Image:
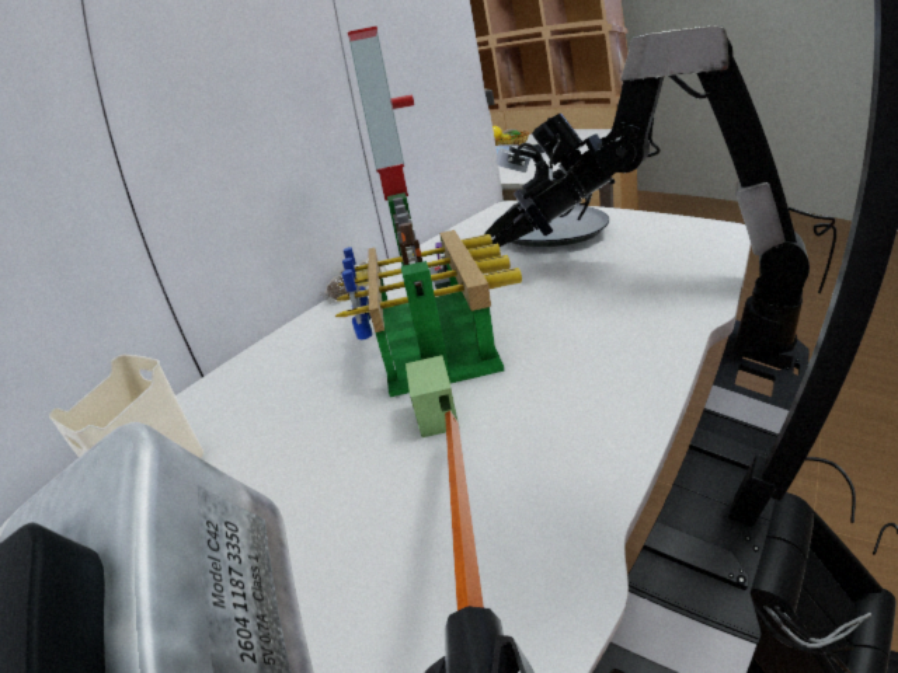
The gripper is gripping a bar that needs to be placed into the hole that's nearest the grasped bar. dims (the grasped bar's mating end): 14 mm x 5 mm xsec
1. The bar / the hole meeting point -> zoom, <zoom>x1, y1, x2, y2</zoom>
<zoom>370, 360, 520, 510</zoom>
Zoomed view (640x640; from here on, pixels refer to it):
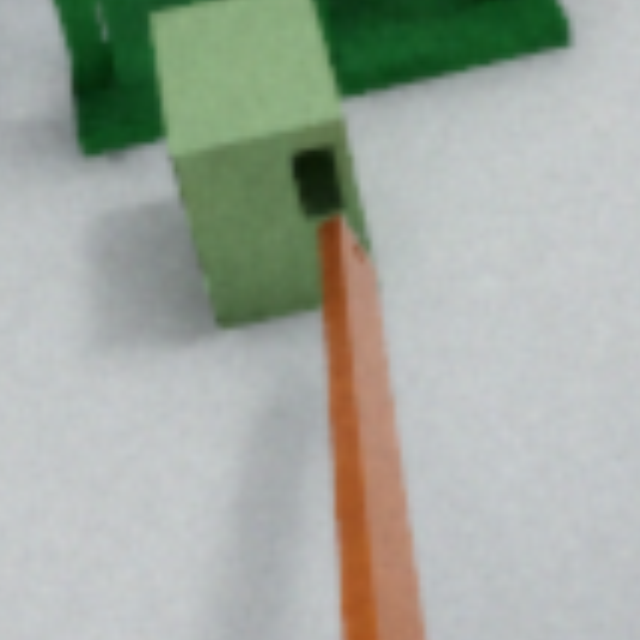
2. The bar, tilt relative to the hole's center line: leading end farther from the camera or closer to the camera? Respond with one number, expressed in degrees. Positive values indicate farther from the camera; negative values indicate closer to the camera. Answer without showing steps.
21
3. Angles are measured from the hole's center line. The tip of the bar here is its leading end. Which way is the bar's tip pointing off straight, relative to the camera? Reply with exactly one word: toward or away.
away
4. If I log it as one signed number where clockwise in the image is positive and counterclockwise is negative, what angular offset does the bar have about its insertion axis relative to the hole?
-21°
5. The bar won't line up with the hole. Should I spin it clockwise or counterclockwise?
Spin it 21° clockwise.
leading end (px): [344, 226]
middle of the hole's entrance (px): [317, 182]
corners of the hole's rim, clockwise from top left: [288, 154], [331, 144], [346, 210], [304, 219]
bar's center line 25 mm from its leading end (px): [348, 267]
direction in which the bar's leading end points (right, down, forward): [-0.03, -0.16, 0.99]
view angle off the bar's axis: 19 degrees
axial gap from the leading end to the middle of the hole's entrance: 14 mm
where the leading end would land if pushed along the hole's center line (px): [334, 186]
